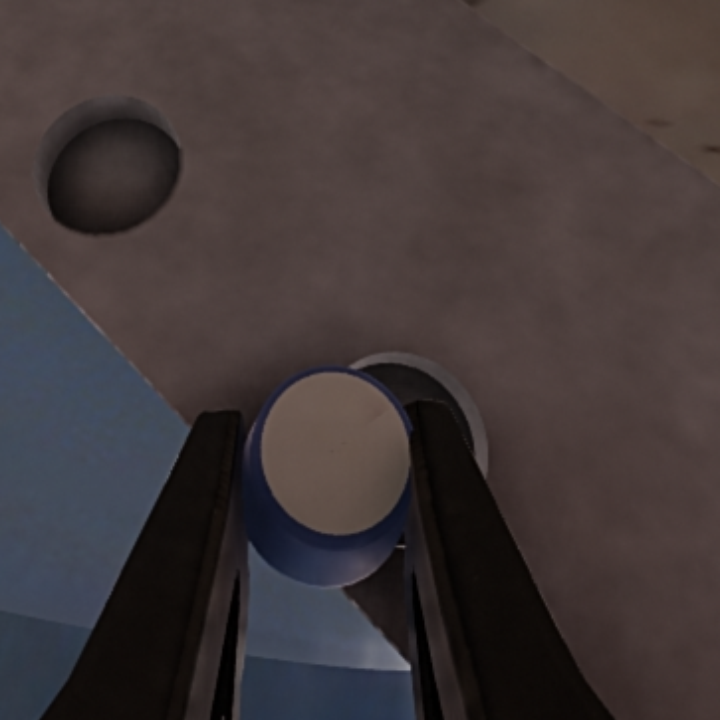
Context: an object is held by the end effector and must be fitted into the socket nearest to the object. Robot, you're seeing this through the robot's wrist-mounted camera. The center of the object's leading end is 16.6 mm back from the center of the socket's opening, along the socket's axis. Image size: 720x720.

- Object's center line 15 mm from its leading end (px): (335, 450)
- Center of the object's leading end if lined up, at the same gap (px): (415, 433)
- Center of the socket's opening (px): (399, 444)
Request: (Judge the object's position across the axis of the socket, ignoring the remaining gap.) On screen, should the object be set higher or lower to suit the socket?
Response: higher
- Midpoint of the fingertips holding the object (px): (323, 437)
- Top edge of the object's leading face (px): (319, 394)
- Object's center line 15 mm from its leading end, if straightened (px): (326, 479)
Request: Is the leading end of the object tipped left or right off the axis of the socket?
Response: Left
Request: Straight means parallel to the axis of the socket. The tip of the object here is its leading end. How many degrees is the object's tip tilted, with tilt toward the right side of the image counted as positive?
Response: -4°
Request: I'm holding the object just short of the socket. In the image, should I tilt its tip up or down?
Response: Up
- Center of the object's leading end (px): (322, 485)
